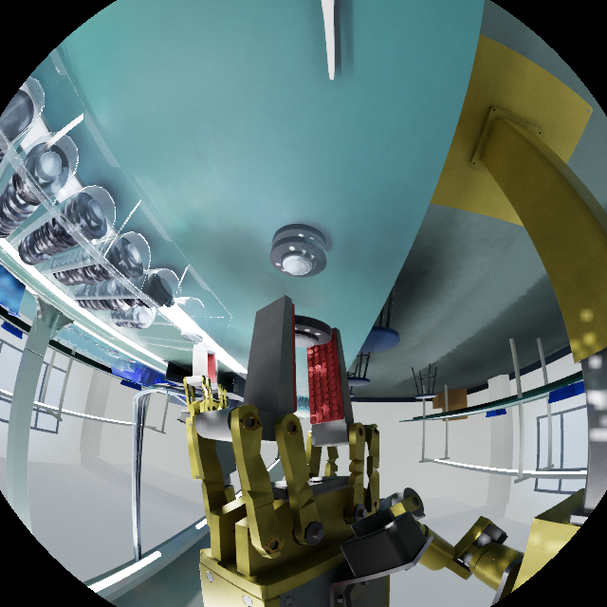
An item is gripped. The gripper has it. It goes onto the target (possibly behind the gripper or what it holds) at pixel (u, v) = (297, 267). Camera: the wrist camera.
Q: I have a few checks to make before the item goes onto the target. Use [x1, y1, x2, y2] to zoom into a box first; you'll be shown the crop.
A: [220, 230, 380, 390]
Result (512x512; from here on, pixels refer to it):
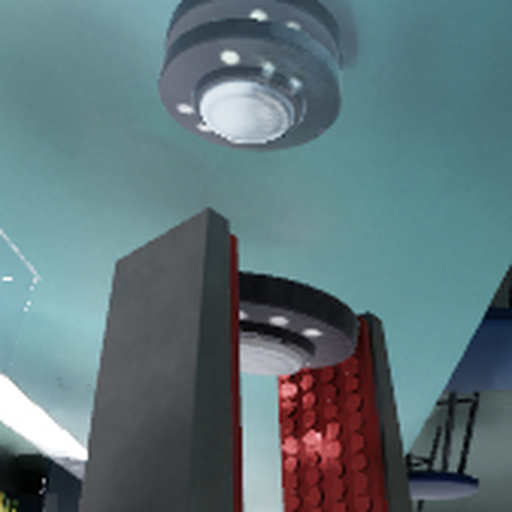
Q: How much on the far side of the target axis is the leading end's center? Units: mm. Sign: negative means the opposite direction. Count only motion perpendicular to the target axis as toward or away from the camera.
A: 10.3
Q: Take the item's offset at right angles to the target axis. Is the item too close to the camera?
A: No.
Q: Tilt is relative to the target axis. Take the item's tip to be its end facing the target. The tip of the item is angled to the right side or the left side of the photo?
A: It is angled to the right side.
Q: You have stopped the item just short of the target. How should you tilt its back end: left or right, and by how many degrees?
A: Right, 3.3°
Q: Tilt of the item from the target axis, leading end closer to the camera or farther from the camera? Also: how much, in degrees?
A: 2.9° closer
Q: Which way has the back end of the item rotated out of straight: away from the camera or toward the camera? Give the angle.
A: Away from the camera, 2.9°
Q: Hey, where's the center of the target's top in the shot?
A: (246, 118)
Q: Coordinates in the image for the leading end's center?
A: (260, 310)
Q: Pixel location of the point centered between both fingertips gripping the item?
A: (257, 305)
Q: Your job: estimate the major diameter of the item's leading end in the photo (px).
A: 198
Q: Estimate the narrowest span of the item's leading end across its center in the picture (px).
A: 68
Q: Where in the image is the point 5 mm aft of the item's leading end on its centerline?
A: (256, 336)
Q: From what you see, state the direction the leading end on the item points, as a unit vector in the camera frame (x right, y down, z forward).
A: [0.15, -0.89, 0.42]
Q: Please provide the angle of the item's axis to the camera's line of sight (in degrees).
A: 70.4
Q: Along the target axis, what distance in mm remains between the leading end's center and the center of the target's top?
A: 34.6 mm
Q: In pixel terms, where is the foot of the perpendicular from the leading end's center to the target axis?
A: (225, 283)
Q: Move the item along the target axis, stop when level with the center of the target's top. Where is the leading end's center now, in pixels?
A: (276, 152)
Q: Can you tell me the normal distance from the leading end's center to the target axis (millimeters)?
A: 12.3
